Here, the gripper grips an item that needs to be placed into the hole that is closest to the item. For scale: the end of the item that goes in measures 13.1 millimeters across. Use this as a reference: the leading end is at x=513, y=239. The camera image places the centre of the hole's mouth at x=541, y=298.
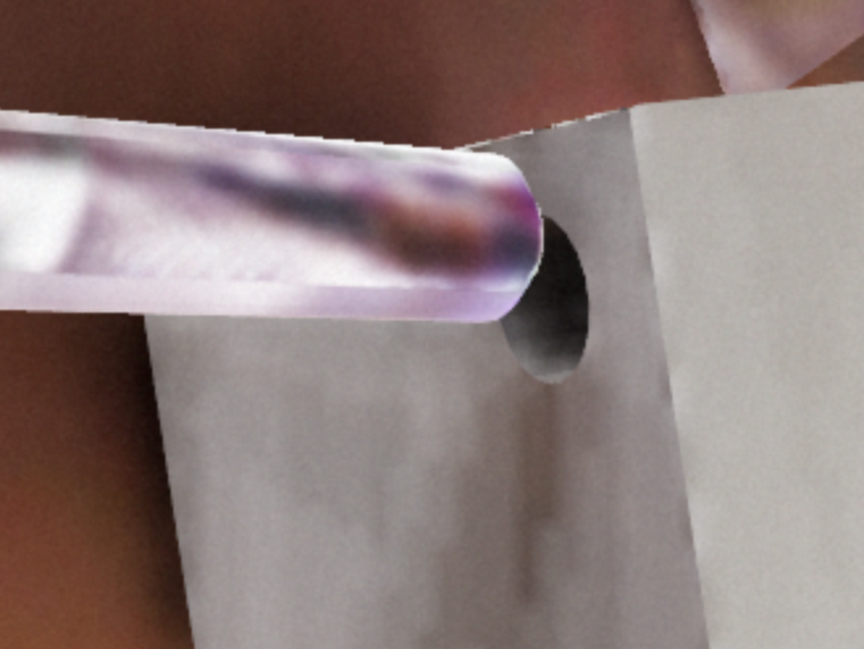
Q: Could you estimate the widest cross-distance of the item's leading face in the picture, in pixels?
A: 142
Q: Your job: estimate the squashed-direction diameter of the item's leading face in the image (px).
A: 83
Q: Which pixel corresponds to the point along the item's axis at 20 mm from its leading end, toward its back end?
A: x=291, y=226
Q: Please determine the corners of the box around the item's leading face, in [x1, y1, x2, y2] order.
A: [473, 168, 555, 310]
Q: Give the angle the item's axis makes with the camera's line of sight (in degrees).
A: 54.4
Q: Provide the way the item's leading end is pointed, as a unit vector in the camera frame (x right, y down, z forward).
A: [0.76, 0.03, 0.65]
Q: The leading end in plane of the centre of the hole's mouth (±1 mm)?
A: no
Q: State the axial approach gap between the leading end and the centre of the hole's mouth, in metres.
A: 0.0054
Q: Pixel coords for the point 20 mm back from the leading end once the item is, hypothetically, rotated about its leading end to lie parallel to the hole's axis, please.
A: x=284, y=269
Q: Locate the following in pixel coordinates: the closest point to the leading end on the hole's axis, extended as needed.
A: x=483, y=306
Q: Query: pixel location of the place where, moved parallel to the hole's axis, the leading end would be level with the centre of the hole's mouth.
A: x=571, y=231
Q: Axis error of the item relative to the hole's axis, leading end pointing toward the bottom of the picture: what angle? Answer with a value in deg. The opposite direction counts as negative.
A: 8.7
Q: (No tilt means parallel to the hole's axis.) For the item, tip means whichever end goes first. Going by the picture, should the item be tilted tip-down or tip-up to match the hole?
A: tip-up
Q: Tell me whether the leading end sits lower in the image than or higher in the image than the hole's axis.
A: higher
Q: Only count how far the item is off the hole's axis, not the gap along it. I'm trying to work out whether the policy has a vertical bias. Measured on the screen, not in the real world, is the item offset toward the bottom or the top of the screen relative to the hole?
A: Top
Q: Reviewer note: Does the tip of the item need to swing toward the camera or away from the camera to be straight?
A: The tip needs to swing 4.4° toward the camera.
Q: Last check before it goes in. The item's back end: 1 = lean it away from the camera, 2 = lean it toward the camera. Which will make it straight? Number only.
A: 1
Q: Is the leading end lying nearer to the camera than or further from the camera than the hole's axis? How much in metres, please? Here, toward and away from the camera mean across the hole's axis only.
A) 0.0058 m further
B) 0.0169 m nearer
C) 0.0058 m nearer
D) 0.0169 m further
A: C
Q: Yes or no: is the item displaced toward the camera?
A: Yes
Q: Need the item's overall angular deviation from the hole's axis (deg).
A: 9.7
